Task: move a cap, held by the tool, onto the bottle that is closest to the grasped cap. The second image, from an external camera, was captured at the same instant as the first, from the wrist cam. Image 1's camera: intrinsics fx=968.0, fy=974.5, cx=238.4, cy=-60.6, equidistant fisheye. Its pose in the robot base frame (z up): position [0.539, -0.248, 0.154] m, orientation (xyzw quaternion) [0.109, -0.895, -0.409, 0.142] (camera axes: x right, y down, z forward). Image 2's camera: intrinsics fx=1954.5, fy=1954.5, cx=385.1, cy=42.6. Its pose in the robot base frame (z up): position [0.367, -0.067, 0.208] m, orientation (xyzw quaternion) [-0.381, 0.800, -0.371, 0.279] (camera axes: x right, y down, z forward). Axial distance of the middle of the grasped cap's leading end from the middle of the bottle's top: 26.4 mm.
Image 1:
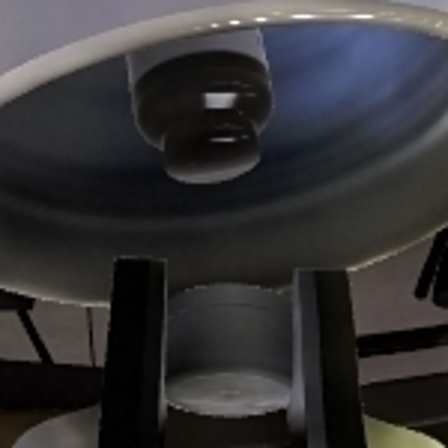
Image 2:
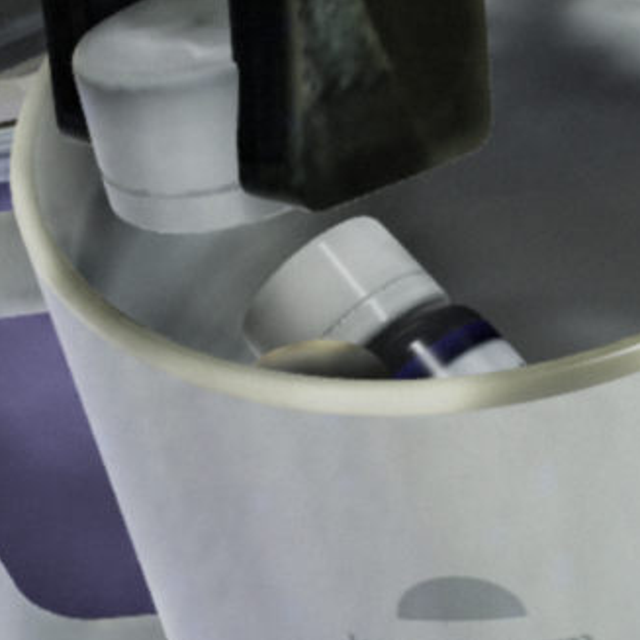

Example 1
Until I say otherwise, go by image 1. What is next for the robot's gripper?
Tilt the cap's tail end 9.1° right and 8.2° farther from the camera, pivoting on its leading end. Move the cap 1.5 mm right. Then guide it straight on.
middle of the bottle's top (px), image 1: (213, 161)
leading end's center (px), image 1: (230, 313)
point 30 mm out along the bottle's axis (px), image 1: (243, 334)
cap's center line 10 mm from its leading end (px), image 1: (229, 373)
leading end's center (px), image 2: (236, 169)
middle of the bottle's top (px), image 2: (306, 402)
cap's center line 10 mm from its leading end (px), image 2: (207, 61)
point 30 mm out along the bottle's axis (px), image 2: (237, 143)
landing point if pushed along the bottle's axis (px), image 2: (296, 393)
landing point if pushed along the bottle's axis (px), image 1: (204, 162)

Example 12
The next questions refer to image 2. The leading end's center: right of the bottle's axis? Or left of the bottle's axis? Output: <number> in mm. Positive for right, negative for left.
-0.7
